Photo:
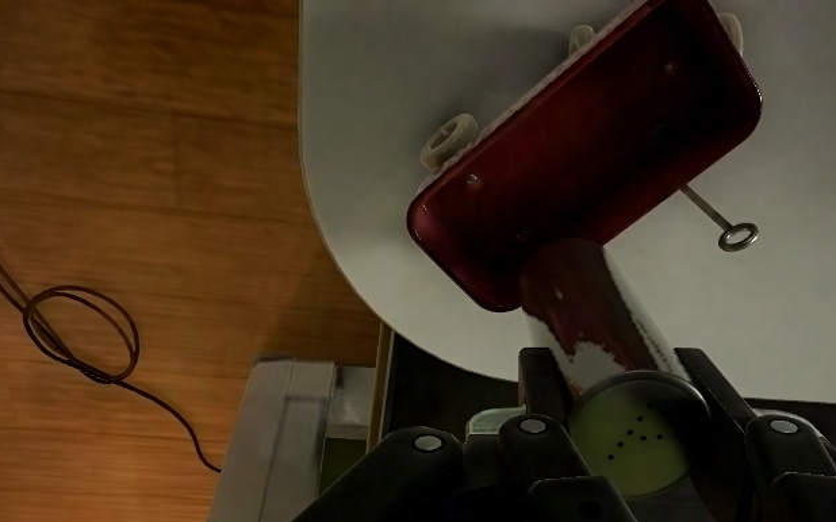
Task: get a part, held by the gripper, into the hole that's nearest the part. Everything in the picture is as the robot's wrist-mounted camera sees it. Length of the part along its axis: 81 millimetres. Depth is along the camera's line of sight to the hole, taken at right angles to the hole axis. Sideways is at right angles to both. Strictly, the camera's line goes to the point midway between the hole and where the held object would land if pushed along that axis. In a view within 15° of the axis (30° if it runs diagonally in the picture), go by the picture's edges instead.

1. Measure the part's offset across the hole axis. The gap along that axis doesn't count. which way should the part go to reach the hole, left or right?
right

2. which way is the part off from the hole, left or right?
left

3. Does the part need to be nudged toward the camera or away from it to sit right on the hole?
Toward it

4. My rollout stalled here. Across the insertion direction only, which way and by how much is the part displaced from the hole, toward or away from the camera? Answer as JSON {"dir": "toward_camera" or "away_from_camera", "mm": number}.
{"dir": "away_from_camera", "mm": 29.9}

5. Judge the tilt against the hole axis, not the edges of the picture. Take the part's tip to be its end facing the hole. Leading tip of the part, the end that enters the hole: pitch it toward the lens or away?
Toward the lens
